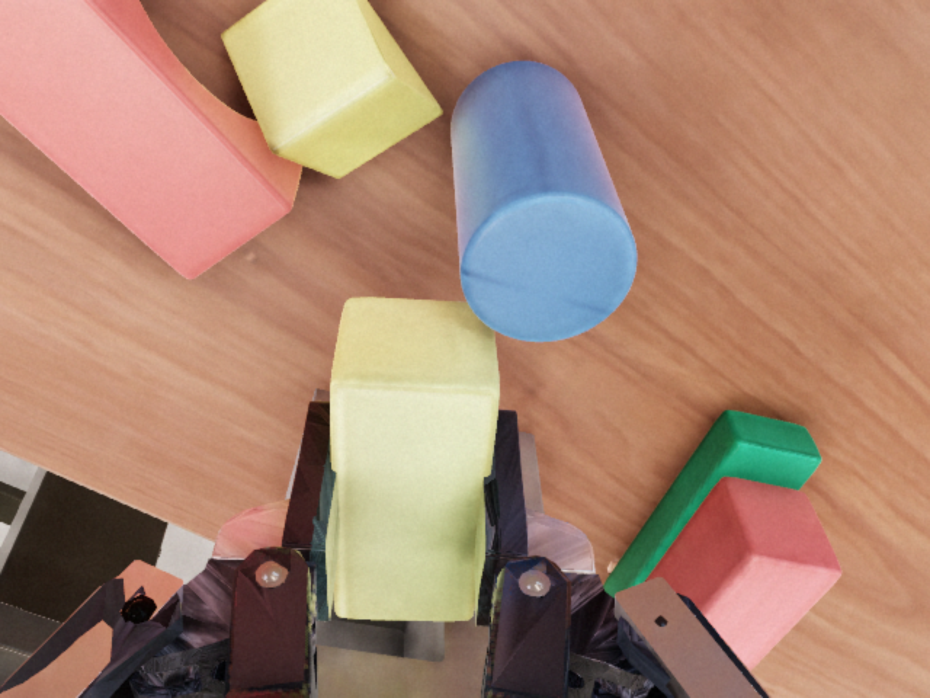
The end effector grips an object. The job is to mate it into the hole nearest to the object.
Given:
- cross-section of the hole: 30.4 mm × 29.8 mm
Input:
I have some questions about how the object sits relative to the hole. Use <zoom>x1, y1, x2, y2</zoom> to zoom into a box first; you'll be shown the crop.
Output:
<zoom>160, 148, 710, 698</zoom>
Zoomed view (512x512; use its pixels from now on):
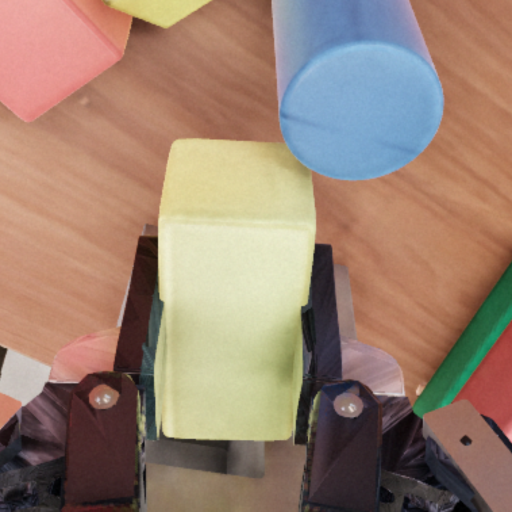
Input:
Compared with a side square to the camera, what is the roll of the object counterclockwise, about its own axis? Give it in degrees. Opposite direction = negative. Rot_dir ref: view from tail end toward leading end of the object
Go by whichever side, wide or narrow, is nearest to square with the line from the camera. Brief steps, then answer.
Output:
Across its leading end, its midline runs from [167, 389] to [290, 393]
Square to the camera, that would run from [167, 389] to [290, 393]
So it's rolled about 0°
Answer: 0
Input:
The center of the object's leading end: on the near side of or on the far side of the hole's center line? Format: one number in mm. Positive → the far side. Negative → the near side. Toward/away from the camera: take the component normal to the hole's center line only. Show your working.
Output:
Leading end at [229, 391], hole at [205, 413]
Gap along the axis ≈ 9.7 mm
Pushed straight in, it lands at [218, 414]
Its miss has a component of 4.6 px to the far side
Scale that way ≈ 3.43 px/mm
Offset = 4.6 / 3.43 = 1.3 mm
Answer: 1.3
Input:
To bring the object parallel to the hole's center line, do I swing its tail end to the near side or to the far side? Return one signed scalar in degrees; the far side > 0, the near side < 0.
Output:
-1
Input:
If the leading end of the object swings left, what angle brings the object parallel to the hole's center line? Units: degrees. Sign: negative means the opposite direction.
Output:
14
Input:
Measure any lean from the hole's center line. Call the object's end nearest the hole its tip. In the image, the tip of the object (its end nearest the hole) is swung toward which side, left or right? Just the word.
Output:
right
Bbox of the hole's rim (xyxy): [137, 353, 264, 479]
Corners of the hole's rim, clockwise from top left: [151, 353], [263, 373], [264, 479], [137, 461]
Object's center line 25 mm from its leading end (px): [233, 312]
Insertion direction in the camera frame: [-0.30, 0.75, 0.59]
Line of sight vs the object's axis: 42°
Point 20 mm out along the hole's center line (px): [226, 363]
